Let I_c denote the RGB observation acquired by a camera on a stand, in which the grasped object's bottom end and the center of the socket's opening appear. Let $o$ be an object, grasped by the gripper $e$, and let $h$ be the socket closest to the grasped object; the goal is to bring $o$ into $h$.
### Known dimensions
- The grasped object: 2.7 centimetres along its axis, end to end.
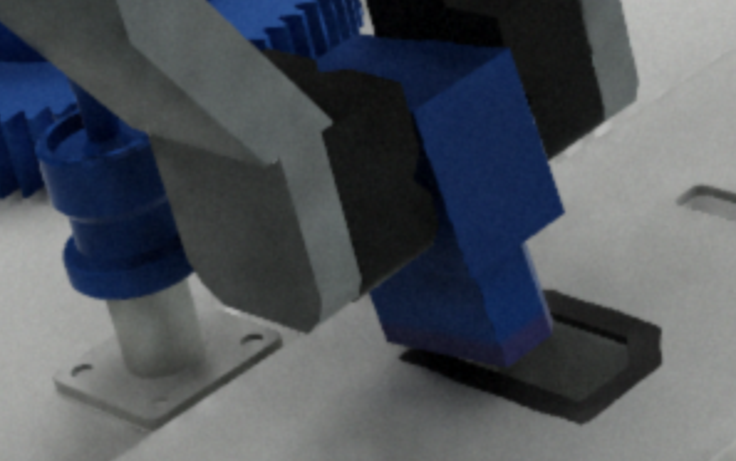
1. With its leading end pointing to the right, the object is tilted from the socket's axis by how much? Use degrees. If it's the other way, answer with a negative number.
5
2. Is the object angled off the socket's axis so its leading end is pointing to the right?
Yes
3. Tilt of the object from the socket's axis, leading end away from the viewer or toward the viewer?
Toward
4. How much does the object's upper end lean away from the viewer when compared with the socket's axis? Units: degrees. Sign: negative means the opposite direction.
5
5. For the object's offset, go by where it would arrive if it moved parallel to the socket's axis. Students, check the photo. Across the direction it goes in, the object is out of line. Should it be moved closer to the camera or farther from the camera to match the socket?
Closer
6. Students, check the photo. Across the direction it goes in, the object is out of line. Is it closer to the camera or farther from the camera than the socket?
Farther
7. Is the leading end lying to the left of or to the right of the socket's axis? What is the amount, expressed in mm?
Left, 5.8 mm
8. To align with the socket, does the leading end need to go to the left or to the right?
Right
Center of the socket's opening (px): [545, 349]
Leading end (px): [476, 332]
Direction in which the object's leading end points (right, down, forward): [0.30, 0.89, 0.34]
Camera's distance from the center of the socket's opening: 28.0 cm
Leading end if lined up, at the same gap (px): [539, 324]
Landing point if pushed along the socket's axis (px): [482, 357]
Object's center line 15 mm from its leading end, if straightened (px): [440, 190]
